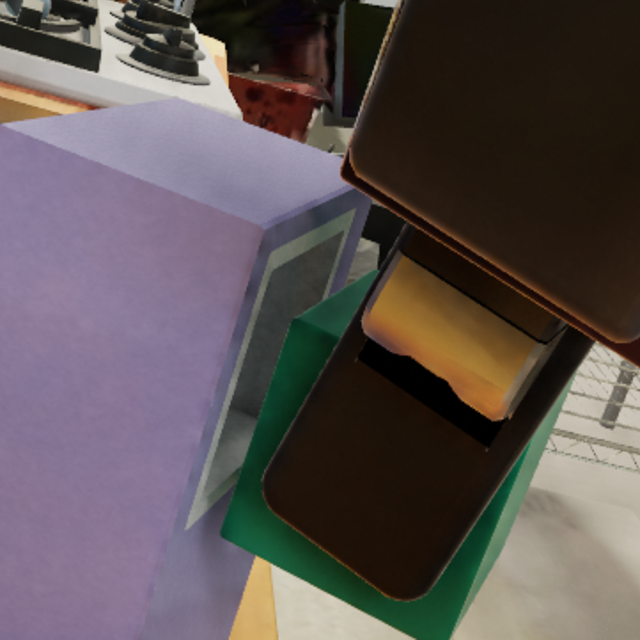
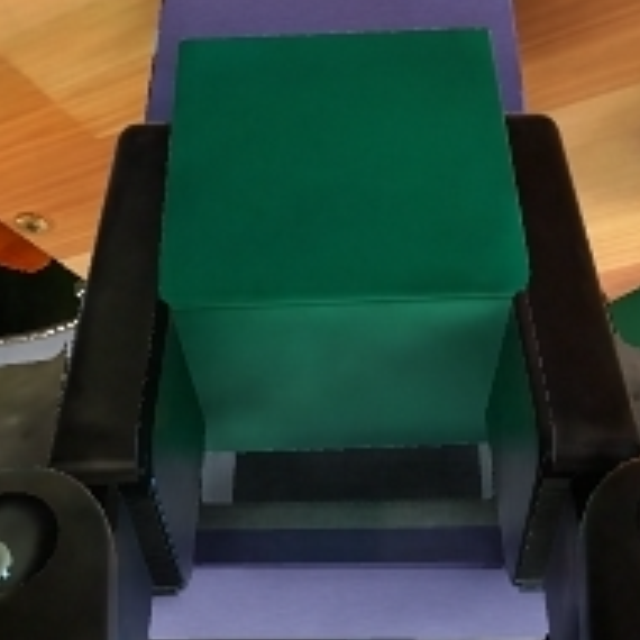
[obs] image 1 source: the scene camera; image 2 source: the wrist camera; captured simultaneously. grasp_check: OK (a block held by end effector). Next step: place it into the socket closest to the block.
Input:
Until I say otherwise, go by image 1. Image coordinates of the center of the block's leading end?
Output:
(299, 394)

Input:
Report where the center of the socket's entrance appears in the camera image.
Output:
(276, 358)

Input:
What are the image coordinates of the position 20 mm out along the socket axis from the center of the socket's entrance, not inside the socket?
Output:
(425, 420)

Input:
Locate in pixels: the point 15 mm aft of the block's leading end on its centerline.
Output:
(407, 446)

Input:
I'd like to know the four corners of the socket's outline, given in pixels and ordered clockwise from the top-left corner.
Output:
(271, 270), (345, 229), (280, 428), (198, 504)

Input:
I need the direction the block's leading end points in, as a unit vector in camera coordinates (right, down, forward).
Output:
[-0.87, -0.39, 0.29]

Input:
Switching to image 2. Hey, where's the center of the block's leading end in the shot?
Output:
(344, 322)

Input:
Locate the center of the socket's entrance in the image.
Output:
(345, 366)

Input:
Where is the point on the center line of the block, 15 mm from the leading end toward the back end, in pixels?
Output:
(341, 244)

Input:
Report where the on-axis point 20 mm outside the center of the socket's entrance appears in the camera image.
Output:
(330, 273)

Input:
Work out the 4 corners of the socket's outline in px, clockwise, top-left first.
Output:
(220, 255), (473, 246), (494, 499), (200, 503)

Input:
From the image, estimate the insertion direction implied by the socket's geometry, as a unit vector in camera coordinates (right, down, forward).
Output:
[0.09, 0.56, 0.82]

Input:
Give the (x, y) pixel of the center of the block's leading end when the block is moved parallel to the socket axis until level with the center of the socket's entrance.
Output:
(346, 339)

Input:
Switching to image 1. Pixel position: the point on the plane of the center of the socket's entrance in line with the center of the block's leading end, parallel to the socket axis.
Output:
(268, 382)

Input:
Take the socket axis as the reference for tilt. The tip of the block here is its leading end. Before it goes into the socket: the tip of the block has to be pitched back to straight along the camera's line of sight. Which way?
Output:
Toward the lens

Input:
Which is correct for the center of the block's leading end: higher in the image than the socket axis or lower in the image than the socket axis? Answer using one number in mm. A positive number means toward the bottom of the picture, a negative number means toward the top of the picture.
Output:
3

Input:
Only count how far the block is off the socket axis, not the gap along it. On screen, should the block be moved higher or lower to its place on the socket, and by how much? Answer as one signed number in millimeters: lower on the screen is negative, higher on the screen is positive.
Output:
+3 mm

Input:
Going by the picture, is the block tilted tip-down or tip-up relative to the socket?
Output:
tip-up

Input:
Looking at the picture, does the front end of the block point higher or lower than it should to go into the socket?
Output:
higher

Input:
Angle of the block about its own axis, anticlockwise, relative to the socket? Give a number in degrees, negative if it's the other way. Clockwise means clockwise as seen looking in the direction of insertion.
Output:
2

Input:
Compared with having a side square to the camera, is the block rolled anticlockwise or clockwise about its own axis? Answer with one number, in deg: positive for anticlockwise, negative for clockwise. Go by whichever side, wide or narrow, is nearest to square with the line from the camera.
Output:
24

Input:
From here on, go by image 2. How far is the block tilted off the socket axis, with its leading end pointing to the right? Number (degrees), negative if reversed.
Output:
-3

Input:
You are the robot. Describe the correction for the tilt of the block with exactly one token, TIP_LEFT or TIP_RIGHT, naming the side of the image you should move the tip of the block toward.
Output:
TIP_RIGHT
